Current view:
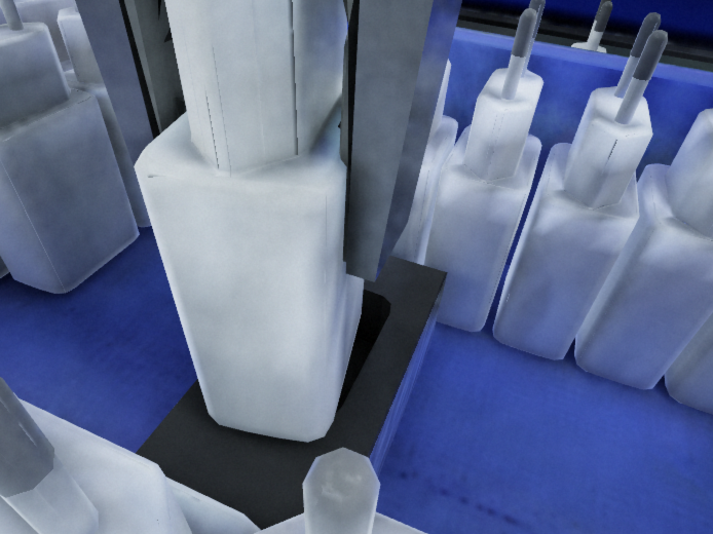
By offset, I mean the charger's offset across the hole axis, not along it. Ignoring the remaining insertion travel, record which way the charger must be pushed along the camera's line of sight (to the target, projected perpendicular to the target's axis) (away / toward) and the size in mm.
Away, 6.8 mm
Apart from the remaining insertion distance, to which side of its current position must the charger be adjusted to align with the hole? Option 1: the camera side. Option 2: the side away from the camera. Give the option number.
2
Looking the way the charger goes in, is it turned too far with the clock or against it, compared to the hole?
Against it
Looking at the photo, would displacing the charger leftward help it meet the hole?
No
